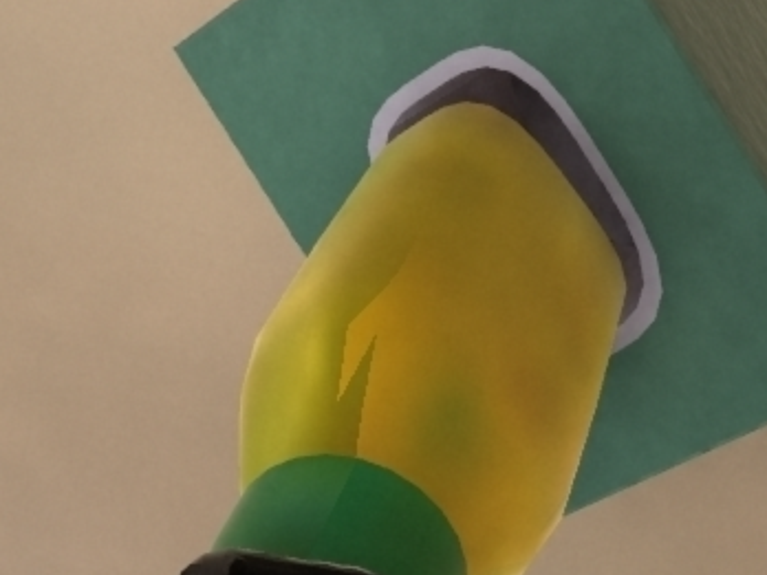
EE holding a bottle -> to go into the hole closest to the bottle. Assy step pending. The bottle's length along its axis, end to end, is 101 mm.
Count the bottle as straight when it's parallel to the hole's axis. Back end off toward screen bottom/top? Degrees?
Toward screen bottom, 6°
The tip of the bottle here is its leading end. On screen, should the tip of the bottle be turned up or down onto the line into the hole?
down
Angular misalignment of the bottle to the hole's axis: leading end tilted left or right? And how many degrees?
10° left
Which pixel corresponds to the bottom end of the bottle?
(500, 227)
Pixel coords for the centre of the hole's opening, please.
(510, 217)
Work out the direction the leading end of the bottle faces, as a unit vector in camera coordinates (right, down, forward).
[0.24, -0.39, 0.89]
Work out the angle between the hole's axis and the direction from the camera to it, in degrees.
29
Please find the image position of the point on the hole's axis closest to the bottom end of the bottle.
(495, 230)
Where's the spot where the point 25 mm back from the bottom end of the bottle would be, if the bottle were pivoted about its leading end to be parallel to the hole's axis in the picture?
(398, 315)
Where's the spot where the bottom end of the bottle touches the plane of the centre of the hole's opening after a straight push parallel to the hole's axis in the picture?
(515, 214)
